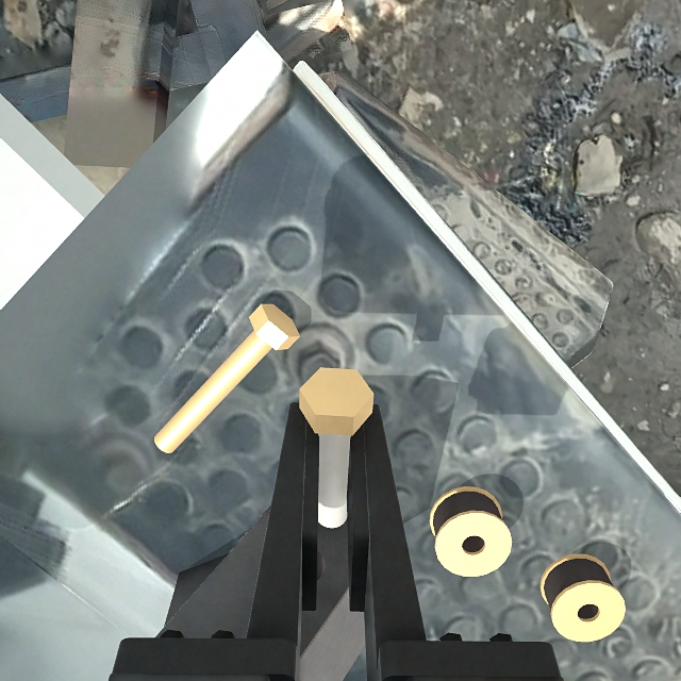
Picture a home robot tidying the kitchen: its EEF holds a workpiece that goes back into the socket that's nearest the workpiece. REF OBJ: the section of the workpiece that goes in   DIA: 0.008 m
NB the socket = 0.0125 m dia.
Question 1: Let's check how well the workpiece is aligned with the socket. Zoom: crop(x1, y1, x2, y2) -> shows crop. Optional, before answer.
crop(190, 400, 440, 650)
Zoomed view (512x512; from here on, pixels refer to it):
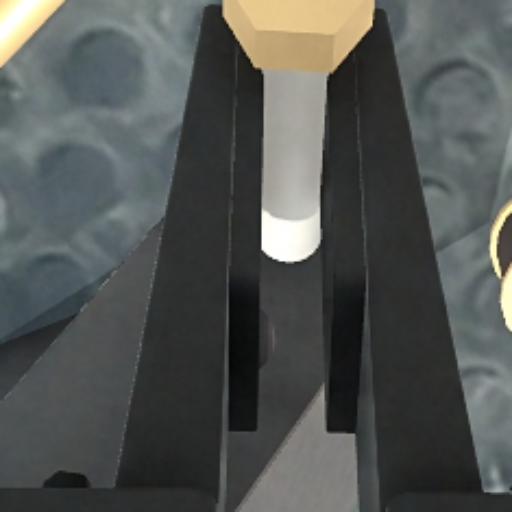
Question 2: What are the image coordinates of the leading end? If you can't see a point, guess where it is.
(288, 235)
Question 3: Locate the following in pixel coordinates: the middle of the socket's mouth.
(225, 337)
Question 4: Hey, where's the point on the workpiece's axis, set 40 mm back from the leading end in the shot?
(297, 20)
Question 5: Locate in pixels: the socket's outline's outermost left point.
(176, 337)
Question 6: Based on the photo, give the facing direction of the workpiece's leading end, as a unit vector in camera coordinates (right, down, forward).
[-0.03, 0.73, 0.68]
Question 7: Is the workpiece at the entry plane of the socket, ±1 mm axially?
no
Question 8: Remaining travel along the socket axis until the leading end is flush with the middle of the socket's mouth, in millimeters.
13.6 mm
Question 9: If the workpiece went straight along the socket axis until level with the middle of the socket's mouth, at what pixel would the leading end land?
(285, 302)
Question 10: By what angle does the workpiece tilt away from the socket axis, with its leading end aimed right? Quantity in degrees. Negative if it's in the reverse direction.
0
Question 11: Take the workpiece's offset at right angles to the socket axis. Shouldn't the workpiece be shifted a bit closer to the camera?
Yes
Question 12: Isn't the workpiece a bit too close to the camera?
No
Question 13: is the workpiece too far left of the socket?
no
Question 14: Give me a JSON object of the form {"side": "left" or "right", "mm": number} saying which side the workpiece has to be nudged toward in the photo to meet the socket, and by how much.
{"side": "left", "mm": 7.6}
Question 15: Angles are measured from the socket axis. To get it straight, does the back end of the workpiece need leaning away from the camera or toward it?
Away from the camera
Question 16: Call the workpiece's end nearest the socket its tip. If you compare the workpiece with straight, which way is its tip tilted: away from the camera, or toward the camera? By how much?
Away from the camera, 5 degrees
